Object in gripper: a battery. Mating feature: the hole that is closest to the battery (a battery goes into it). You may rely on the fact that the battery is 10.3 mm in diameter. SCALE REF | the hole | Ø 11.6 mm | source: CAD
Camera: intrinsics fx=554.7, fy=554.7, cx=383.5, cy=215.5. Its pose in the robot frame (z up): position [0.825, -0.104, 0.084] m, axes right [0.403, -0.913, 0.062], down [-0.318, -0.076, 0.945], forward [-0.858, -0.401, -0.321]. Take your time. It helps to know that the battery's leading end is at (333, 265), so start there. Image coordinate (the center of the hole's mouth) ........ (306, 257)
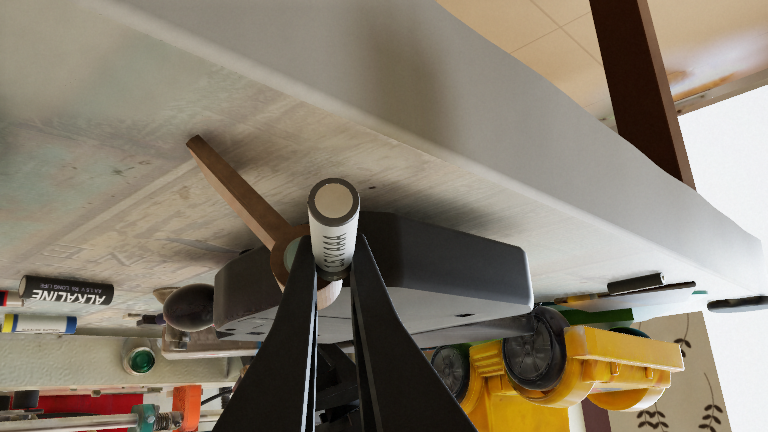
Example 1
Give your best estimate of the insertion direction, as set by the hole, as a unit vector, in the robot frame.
[-0.94, -0.33, 0.00]
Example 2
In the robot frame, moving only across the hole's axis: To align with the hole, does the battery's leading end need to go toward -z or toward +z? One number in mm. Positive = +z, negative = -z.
-6.0
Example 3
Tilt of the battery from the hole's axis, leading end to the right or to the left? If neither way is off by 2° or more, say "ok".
ok
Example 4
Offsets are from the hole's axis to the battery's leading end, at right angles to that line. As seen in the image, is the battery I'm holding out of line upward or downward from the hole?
downward
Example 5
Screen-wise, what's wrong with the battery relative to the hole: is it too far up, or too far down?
It's too far down on the screen.
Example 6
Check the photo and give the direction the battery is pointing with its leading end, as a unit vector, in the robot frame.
[-0.95, -0.32, 0.05]
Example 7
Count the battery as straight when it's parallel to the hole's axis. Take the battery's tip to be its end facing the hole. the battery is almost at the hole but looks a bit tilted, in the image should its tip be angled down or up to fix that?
its tip should be angled up.
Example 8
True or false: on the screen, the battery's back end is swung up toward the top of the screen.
True
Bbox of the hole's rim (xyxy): [286, 238, 326, 276]
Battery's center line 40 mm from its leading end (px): (333, 208)
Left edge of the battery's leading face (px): (314, 264)
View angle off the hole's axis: 15°
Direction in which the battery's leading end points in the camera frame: [-0.09, 0.37, 0.93]
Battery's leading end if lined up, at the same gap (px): (303, 244)
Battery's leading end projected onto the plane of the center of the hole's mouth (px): (333, 276)
